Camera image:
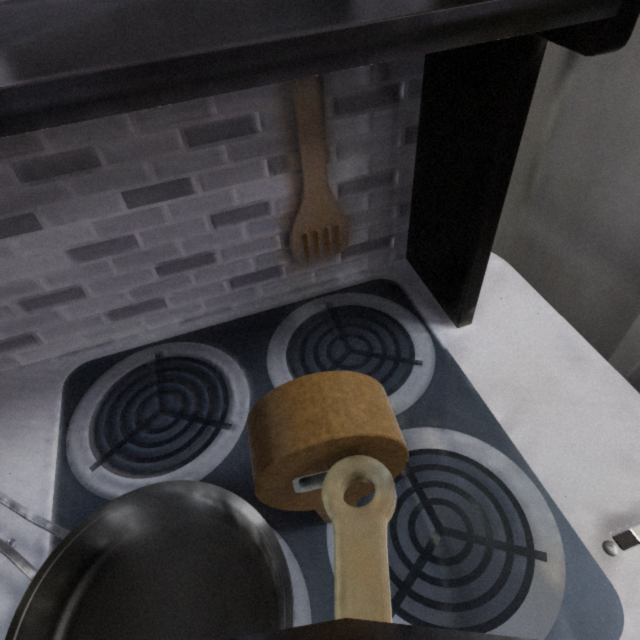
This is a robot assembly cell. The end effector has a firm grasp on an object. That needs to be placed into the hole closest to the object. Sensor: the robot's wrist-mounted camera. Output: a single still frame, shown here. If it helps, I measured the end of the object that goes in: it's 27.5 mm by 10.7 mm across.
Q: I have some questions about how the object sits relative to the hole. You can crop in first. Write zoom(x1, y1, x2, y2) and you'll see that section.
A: zoom(200, 320, 500, 620)
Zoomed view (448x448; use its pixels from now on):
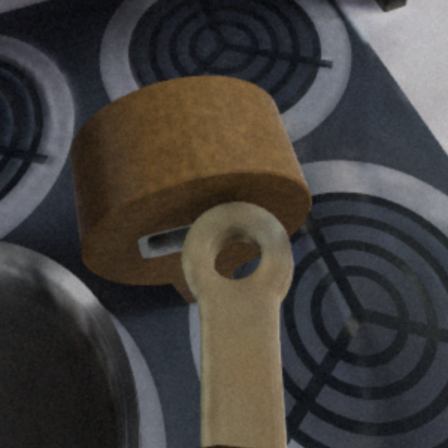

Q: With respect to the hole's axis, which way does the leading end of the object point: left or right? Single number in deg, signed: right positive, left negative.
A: 14

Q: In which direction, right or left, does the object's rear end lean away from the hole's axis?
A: left

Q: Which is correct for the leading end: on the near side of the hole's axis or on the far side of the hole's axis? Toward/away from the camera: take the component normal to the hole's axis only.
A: near side

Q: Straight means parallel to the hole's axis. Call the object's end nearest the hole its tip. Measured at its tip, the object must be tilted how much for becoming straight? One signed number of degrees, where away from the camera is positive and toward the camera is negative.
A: -3°

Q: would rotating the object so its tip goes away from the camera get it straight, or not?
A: no

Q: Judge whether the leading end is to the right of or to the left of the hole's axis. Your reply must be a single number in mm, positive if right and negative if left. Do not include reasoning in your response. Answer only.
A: 11.7

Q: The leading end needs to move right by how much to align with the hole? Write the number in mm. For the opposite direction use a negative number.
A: -11.7

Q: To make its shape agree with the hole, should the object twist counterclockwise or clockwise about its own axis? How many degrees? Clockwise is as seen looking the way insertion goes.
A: clockwise, 7°
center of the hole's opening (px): (199, 234)
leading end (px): (236, 208)
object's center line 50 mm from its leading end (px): (243, 428)
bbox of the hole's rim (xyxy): [147, 213, 250, 254]
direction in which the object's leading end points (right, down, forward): [0.03, -0.72, 0.69]
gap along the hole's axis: 4.4 mm
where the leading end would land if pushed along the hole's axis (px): (231, 193)
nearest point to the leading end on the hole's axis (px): (203, 249)
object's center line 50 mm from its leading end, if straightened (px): (300, 422)
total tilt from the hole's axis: 14°
